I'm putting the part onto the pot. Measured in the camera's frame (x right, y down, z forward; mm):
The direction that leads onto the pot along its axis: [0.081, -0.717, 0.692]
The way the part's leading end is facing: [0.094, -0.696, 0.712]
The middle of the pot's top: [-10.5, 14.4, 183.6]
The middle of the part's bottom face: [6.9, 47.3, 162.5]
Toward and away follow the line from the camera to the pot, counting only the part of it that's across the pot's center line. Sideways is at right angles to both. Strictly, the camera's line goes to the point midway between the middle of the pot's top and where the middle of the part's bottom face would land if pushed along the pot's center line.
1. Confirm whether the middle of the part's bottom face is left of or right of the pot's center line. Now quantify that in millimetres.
Right, 20.9 mm
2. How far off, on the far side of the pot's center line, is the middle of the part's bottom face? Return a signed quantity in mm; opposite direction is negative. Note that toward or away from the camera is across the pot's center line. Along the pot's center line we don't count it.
6.2
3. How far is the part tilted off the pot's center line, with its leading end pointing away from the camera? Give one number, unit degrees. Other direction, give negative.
2
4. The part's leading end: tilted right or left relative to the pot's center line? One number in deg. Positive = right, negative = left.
1
